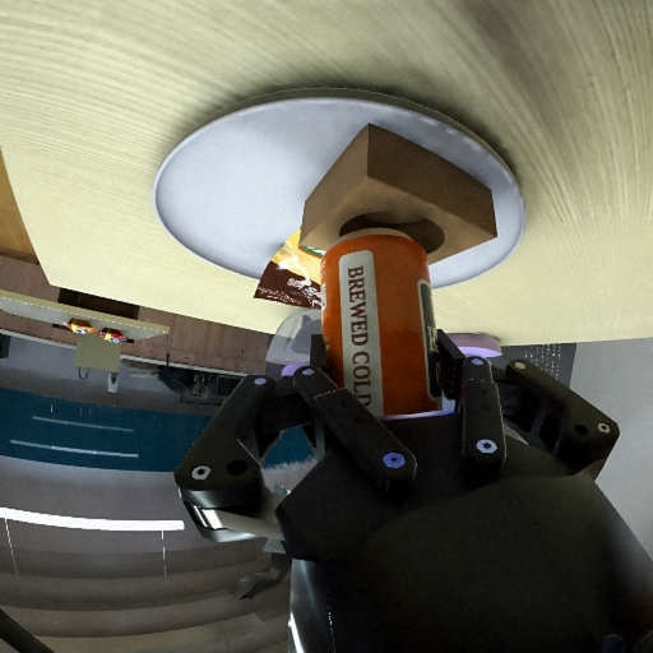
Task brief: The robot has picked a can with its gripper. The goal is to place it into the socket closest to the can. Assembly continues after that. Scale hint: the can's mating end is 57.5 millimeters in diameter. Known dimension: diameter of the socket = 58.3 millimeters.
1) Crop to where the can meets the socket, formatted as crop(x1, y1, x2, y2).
crop(220, 160, 500, 440)
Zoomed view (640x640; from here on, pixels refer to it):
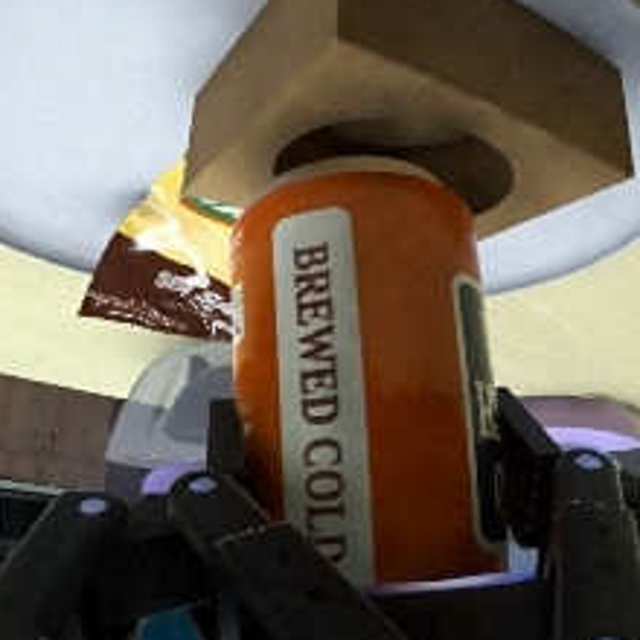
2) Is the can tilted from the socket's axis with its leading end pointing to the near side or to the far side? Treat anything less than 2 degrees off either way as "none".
far side
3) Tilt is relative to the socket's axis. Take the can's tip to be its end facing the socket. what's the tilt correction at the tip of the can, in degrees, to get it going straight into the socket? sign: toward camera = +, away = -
+3°
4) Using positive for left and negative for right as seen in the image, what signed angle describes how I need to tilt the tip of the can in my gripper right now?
-8°
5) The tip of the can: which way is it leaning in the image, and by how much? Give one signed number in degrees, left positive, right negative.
8°
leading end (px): (349, 203)
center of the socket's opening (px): (393, 180)
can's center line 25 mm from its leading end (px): (357, 300)
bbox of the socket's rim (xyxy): [273, 118, 514, 226]
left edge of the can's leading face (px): (251, 211)
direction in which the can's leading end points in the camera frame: [-0.03, -0.97, 0.24]
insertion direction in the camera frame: [0.09, -0.98, 0.17]
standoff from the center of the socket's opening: 6 mm
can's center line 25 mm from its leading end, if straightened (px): (343, 302)
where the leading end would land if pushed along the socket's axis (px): (350, 180)
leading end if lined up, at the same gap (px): (393, 203)
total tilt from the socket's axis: 8 degrees
